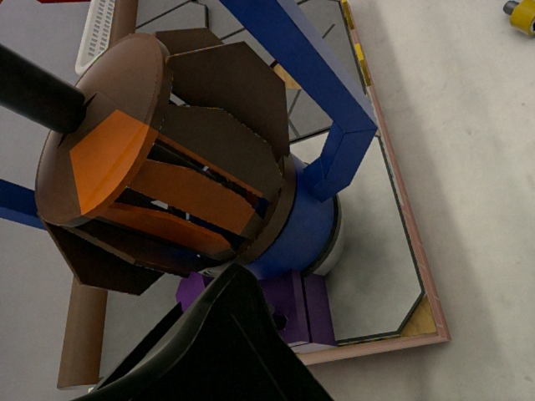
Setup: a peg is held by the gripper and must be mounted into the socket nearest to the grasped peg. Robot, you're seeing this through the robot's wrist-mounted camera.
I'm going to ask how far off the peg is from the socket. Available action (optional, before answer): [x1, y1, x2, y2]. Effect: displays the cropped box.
[230, 250, 330, 350]
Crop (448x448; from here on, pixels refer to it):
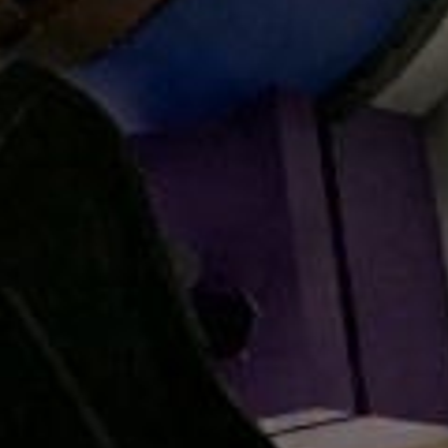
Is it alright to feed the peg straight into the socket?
Not yet. Shift the peg 4.0 mm toward the bottom of the picture and 2.3 mm nearer to the camera. Then slide it straight in.
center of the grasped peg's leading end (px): (189, 270)
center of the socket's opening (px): (216, 320)
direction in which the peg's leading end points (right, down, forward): [0.60, 0.33, 0.73]
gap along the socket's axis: 2.7 mm
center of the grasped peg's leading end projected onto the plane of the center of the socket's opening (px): (205, 274)
